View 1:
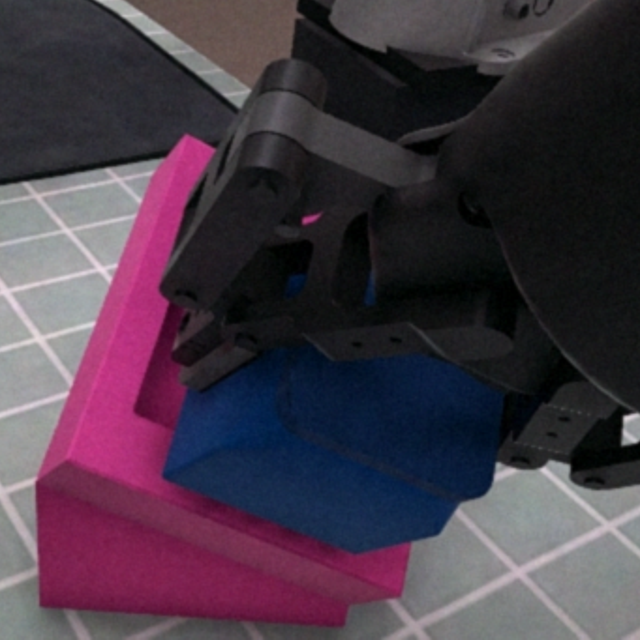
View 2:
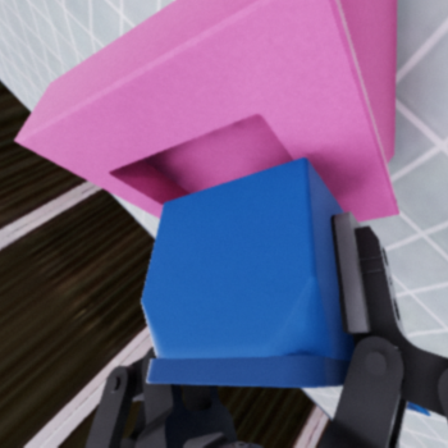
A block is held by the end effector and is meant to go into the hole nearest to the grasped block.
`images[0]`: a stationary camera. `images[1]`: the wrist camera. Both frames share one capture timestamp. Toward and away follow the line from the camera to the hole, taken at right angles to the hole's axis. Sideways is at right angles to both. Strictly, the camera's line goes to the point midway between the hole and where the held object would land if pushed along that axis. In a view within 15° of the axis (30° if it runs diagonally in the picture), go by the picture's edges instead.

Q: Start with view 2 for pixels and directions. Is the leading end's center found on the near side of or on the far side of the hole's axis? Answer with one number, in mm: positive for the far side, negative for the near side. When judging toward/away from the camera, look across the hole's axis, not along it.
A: 9
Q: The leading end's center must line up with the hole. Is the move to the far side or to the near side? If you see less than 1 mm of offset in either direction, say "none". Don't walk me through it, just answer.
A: near side
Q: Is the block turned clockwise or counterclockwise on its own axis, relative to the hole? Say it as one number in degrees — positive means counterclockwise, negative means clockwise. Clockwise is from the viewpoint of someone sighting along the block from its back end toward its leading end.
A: 1
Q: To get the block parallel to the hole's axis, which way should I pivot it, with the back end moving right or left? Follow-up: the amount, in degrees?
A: 0°
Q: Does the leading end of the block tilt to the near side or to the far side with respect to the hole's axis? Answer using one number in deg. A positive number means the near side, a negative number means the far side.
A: -1
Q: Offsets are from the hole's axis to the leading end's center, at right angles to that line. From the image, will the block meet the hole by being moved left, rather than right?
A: Yes
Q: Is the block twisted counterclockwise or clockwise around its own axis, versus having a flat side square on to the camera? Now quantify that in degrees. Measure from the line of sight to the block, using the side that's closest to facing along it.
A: 29° counterclockwise
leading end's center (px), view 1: [287, 414]
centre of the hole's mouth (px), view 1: [266, 355]
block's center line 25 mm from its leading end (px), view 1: [332, 392]
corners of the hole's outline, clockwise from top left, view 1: [199, 216], [380, 307], [336, 500], [131, 412]
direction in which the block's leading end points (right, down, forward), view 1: [-0.45, 0.33, 0.83]
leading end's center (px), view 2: [267, 217]
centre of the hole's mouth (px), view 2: [229, 193]
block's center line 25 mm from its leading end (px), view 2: [266, 274]
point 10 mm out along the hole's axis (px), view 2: [227, 214]
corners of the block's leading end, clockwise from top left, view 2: [162, 202], [305, 155], [356, 229], [245, 251]
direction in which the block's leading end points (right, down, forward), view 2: [0.01, -0.85, 0.53]
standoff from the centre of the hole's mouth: 5 mm
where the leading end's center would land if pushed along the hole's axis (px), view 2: [267, 206]
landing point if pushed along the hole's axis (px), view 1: [278, 419]
